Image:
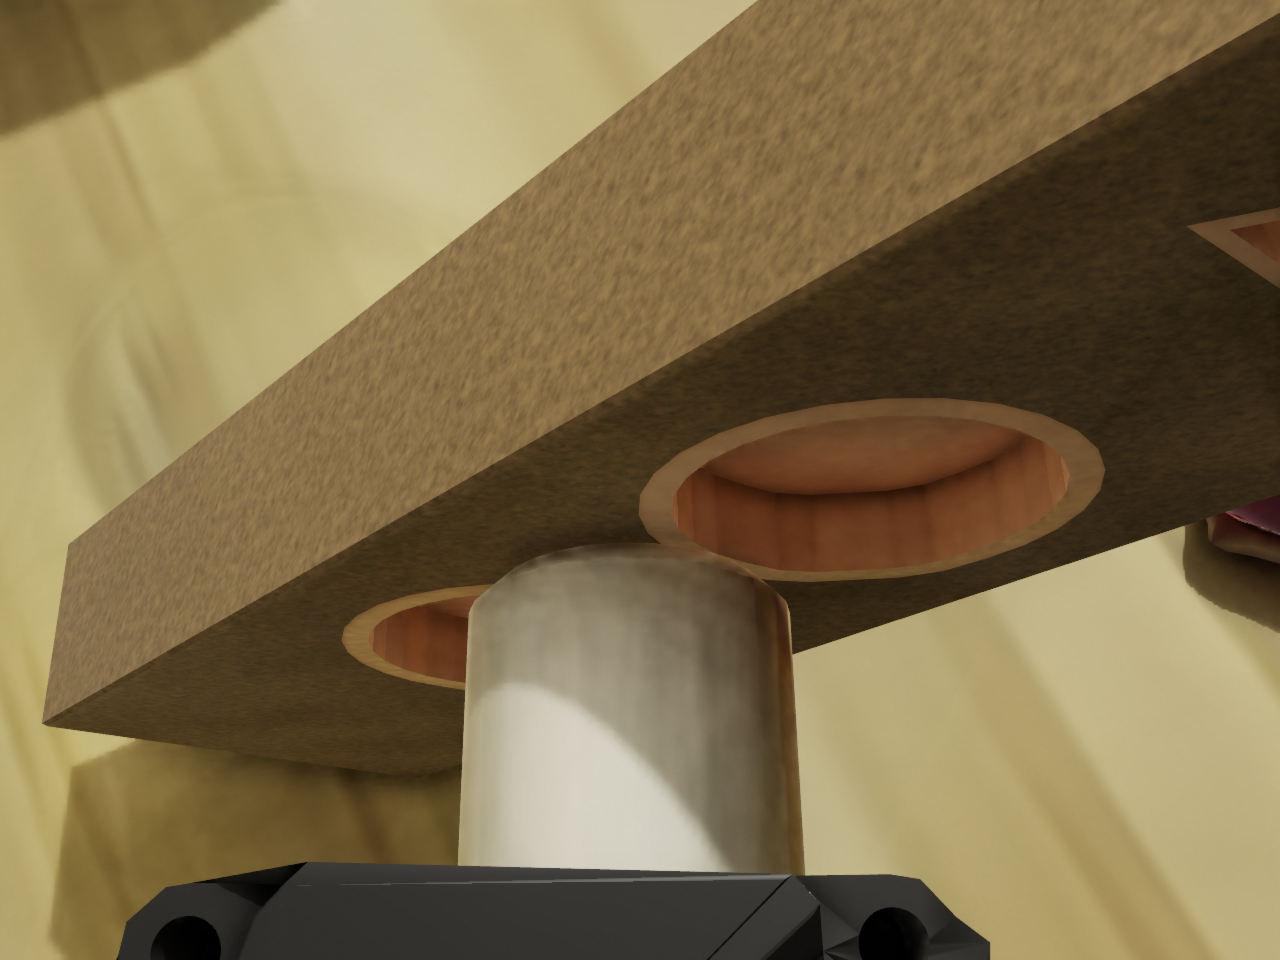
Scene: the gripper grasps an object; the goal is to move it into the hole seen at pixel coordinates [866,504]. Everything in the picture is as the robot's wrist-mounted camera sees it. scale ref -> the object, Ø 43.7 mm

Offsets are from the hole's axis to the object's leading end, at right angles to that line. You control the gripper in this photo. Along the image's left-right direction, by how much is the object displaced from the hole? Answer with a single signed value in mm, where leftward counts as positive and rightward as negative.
+31.4 mm
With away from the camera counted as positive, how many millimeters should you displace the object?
-23.9 mm
